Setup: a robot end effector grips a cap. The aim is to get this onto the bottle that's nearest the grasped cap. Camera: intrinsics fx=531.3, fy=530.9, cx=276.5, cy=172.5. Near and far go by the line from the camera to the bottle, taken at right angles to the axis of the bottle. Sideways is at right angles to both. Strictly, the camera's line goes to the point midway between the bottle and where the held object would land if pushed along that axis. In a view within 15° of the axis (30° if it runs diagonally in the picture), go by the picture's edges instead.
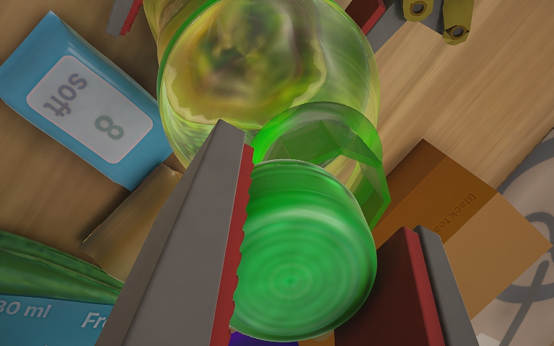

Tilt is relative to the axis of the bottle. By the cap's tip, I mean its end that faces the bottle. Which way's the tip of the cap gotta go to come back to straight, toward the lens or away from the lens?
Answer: Toward

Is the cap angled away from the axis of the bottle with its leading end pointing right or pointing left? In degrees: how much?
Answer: right, 7 degrees

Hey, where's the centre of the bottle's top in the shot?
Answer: (333, 203)

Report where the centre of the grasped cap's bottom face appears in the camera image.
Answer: (281, 225)

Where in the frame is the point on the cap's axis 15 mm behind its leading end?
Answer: (289, 273)

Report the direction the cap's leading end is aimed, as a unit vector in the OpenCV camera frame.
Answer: [-0.07, -0.44, 0.89]

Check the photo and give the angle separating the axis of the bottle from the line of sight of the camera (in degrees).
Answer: 37 degrees

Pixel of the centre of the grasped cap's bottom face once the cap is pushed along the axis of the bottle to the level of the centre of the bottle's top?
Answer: (278, 216)

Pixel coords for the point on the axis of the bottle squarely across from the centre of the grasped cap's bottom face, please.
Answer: (338, 211)

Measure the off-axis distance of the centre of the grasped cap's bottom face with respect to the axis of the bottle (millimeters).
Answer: 11.3 mm
